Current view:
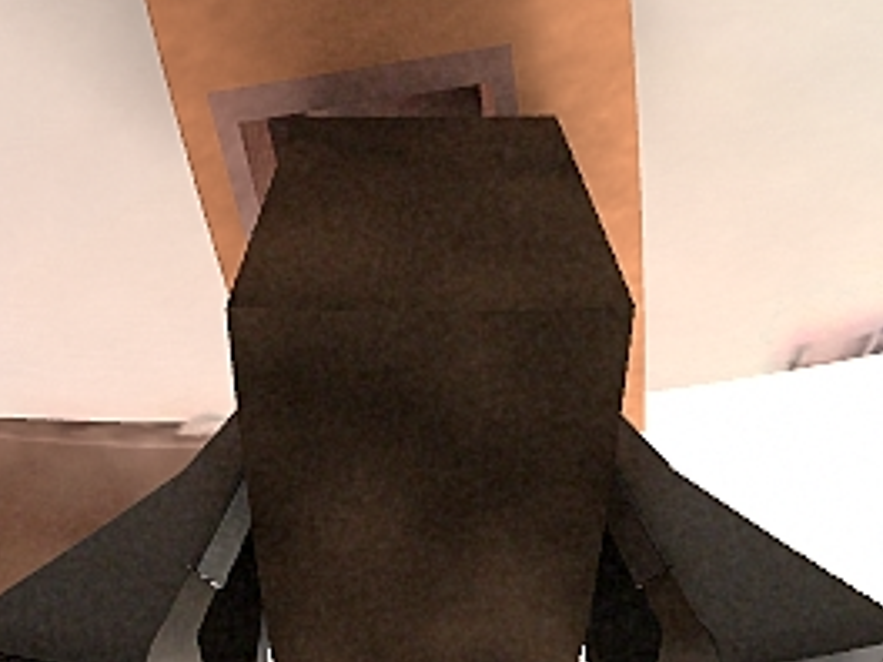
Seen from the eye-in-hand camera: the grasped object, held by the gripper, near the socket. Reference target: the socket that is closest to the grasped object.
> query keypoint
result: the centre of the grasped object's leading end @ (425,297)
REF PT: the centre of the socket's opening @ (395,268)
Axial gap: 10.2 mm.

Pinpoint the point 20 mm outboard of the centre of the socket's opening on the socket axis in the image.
(400,326)

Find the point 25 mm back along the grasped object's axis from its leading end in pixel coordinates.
(426,365)

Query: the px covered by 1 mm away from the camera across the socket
3.7

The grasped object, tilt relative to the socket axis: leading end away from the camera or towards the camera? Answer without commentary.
Away

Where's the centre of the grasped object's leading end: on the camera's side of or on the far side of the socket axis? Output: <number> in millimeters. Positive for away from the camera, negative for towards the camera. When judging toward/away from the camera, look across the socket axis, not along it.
0.8

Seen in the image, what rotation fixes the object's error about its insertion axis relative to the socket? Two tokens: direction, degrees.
anticlockwise 9

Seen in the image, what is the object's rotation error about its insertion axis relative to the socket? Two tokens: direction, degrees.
clockwise 9

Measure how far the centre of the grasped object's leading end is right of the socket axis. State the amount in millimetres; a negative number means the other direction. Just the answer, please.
5.5

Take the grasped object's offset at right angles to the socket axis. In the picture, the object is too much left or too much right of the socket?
Too much right

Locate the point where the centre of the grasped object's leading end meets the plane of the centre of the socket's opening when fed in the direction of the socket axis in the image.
(421,269)

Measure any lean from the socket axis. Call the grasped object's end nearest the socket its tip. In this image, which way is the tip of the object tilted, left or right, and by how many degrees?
Right, 3 degrees

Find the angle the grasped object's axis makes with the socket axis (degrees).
8

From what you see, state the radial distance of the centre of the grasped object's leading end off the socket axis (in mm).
5.6
